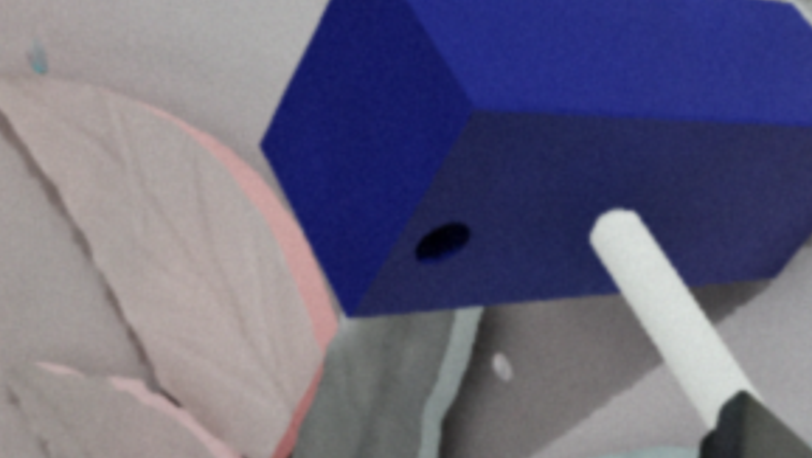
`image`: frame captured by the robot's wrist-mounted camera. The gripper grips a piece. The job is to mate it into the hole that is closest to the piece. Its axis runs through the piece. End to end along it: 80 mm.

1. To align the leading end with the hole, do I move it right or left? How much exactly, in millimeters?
Left, 19.5 mm

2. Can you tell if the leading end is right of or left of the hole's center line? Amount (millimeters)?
Right, 19.5 mm

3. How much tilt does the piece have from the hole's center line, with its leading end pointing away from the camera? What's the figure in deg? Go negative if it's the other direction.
0.4
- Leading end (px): (608, 220)
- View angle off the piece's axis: 60.3°
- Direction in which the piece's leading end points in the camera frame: [-0.51, -0.72, 0.47]
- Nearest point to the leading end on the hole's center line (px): (472, 294)
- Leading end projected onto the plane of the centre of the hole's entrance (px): (576, 172)
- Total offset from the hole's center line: 19.6 mm
